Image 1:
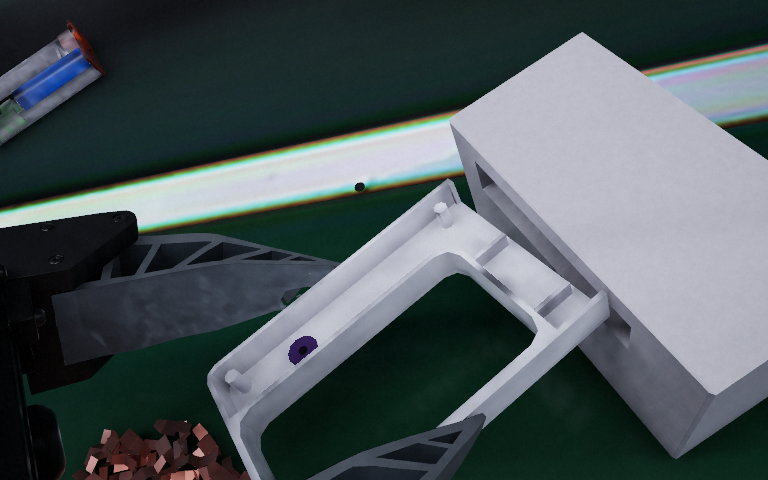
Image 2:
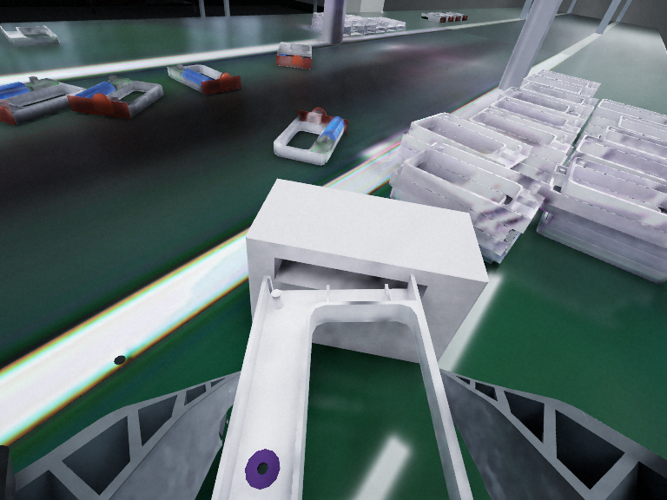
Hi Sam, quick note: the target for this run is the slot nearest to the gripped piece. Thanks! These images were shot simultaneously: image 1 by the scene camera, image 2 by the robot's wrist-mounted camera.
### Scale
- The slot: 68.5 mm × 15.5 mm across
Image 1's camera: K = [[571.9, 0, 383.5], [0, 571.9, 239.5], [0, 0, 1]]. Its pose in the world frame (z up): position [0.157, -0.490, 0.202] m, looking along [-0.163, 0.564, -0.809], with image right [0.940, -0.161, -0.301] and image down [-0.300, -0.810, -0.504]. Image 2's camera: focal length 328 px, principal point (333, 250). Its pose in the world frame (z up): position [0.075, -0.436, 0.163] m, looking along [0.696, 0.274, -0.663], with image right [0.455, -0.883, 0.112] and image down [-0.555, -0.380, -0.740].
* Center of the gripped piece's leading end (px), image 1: (520, 239)
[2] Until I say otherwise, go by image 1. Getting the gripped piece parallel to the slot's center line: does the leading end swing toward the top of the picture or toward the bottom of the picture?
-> Down
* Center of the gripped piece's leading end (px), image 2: (338, 283)
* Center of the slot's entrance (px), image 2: (348, 283)
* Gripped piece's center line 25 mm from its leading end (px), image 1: (454, 294)
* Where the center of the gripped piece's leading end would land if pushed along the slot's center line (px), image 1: (534, 230)
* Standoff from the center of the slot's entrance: 5.0 mm
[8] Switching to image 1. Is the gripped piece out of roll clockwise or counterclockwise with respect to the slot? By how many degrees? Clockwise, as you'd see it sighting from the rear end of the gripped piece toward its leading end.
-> 8 deg counterclockwise
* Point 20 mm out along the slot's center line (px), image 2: (342, 318)
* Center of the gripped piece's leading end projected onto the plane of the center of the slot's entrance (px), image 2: (340, 275)
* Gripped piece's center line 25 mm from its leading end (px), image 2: (339, 331)
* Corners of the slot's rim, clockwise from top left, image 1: (474, 160), (631, 327), (628, 349), (482, 189)
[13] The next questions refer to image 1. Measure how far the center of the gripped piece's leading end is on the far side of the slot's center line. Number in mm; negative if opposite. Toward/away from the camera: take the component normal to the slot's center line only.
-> -1.8
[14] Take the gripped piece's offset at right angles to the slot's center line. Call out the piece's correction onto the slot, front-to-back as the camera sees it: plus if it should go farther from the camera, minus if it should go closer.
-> +1.8 mm
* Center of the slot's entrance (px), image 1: (545, 247)
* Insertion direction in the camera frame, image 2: [0.14, -0.65, 0.75]
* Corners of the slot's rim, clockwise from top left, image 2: (274, 257), (427, 285), (417, 308), (274, 281)
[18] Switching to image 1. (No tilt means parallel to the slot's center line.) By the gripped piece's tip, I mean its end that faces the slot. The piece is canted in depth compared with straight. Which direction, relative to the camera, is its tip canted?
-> Away from the camera
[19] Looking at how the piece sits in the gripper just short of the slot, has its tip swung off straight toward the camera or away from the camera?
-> Its tip has swung 5° away from the camera.
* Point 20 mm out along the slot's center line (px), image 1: (487, 285)
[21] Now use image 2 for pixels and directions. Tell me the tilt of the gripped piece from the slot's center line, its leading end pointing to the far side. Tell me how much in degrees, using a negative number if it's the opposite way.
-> 1
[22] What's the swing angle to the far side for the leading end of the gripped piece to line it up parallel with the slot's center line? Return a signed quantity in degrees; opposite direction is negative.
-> -1
